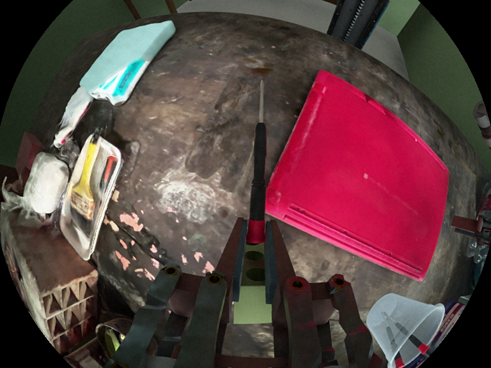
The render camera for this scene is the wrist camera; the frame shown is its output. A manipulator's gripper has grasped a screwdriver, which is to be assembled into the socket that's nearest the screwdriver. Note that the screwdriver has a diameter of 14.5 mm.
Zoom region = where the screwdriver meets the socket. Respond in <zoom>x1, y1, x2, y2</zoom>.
<zoom>220, 160, 370, 310</zoom>
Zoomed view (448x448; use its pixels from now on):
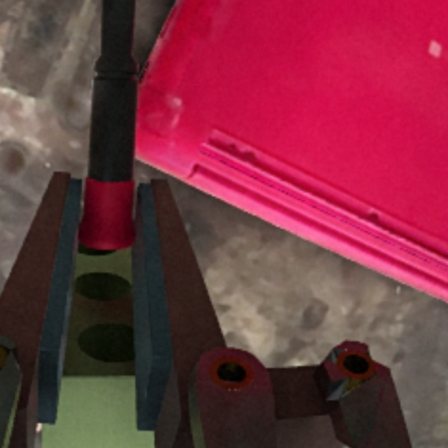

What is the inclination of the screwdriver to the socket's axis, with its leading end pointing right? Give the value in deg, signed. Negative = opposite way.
0.8

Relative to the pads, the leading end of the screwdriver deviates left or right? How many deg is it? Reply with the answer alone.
Right, 1.3 degrees

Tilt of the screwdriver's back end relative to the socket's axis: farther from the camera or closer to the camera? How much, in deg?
Farther, 6.7 degrees

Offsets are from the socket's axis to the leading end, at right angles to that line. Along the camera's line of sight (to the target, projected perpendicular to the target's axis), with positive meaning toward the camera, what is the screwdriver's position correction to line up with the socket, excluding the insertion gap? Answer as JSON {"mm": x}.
{"mm": -7.7}

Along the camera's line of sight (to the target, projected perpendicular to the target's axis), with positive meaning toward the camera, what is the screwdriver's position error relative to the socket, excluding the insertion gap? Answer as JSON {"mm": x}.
{"mm": 7.7}
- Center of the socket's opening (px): (102, 285)
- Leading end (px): (106, 240)
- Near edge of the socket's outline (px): (100, 300)
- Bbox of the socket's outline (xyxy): [72, 272, 131, 300]
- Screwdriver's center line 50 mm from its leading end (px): (117, 32)
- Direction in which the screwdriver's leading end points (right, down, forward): [-0.05, 1.00, 0.00]
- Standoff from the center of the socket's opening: 17.2 mm
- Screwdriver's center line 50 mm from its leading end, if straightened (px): (120, 32)
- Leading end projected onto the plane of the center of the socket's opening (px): (101, 300)
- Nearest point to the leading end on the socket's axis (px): (106, 228)
